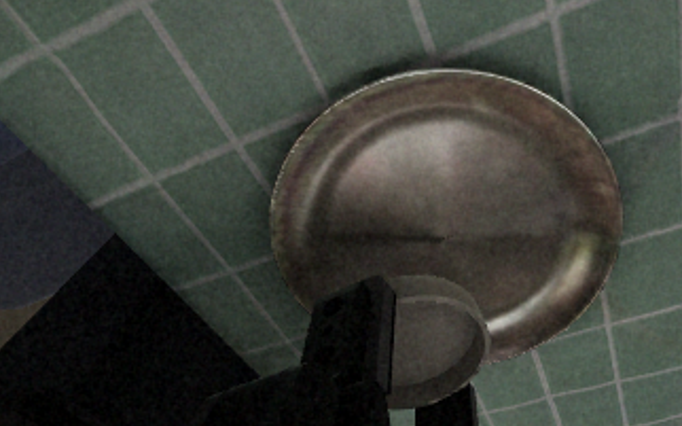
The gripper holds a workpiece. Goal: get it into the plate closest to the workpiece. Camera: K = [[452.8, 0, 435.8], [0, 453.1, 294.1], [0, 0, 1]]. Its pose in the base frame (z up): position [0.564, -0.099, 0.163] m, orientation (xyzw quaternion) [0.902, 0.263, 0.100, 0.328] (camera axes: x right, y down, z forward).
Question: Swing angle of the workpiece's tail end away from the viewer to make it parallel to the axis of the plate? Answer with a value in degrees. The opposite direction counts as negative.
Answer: 1
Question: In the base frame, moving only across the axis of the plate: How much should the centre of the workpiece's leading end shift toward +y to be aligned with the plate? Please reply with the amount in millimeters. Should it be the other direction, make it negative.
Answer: 12.5
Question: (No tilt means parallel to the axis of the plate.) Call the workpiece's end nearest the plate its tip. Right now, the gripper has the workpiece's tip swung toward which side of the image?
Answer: Left
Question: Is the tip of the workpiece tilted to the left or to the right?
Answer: The tip is tilted to the left.
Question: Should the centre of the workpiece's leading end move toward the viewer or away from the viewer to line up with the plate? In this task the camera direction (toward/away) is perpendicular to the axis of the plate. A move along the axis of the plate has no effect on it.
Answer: toward
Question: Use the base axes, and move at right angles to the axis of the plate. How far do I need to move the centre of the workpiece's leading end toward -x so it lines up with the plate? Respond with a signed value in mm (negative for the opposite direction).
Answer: -7.8
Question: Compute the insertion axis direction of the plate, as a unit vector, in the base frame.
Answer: [0.00, 0.00, -1.00]
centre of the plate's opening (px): (443, 256)
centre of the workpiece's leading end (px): (407, 335)
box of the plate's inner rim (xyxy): [275, 78, 613, 366]
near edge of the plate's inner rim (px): (451, 77)
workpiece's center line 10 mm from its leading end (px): (413, 356)
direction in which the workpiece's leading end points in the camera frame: [-0.23, -0.62, 0.75]
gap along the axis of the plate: 38.2 mm
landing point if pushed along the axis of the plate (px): (411, 269)
